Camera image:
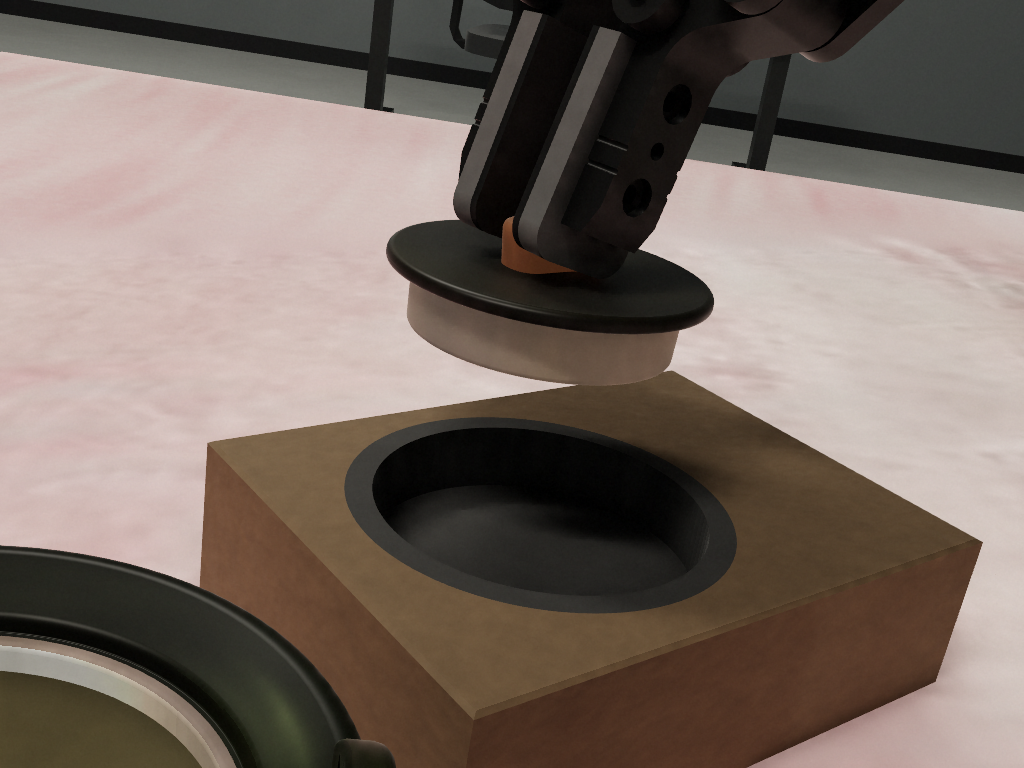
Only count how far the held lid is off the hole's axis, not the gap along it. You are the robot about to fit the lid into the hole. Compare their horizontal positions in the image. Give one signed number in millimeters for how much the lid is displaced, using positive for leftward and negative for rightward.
+5.5 mm

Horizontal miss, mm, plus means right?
-5.5 mm

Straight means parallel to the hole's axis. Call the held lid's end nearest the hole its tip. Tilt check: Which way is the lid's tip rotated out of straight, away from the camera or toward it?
The tip is rotated 2° toward the camera.

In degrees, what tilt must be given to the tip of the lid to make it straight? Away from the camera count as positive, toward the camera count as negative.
+2°

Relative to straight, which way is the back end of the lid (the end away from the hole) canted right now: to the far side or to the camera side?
Far side

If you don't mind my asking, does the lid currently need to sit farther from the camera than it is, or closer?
closer

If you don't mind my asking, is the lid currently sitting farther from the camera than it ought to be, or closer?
farther
